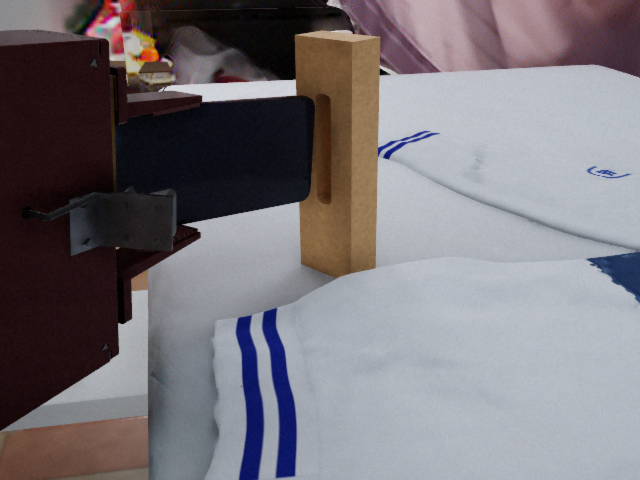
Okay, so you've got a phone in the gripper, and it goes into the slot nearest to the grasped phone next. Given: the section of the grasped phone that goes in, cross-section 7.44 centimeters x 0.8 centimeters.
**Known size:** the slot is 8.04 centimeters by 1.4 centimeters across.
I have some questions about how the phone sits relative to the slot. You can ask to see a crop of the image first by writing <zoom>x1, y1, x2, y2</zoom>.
<zoom>100, 0, 430, 330</zoom>
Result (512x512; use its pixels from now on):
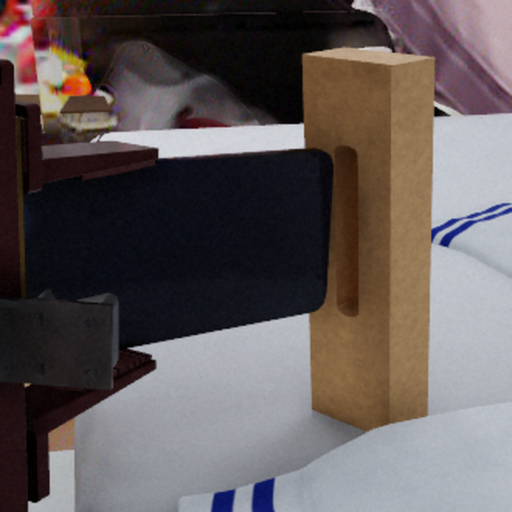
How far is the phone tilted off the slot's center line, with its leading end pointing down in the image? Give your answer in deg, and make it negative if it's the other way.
8
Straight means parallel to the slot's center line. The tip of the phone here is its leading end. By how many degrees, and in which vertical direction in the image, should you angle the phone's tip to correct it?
8° up
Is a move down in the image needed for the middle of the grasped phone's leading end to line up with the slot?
yes
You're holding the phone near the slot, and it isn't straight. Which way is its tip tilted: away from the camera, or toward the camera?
toward
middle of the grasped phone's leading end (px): x=327, y=230
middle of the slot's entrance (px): x=346, y=233
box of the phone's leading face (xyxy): [318, 154, 336, 302]
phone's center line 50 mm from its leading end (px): x=237, y=242
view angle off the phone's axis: 50°
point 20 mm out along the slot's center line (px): x=316, y=243
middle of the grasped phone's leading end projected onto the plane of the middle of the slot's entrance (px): x=342, y=225
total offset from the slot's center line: 4.4 mm
